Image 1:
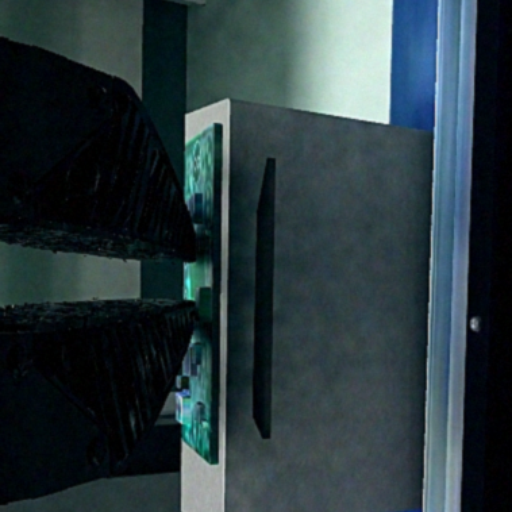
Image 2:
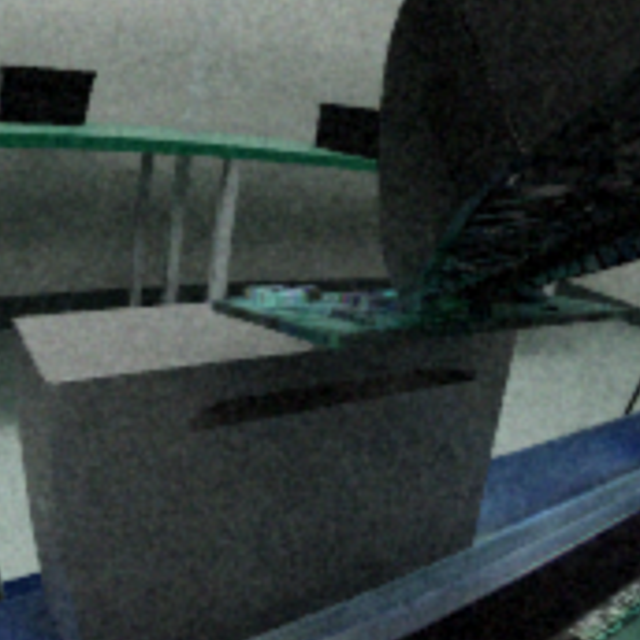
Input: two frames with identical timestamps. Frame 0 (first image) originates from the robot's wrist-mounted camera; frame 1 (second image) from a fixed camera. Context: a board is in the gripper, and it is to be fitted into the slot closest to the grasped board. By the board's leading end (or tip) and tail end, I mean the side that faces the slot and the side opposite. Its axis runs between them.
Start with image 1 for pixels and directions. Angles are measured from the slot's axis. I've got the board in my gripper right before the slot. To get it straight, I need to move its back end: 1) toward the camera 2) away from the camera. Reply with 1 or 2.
2
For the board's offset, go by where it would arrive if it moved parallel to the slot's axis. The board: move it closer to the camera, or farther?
Farther
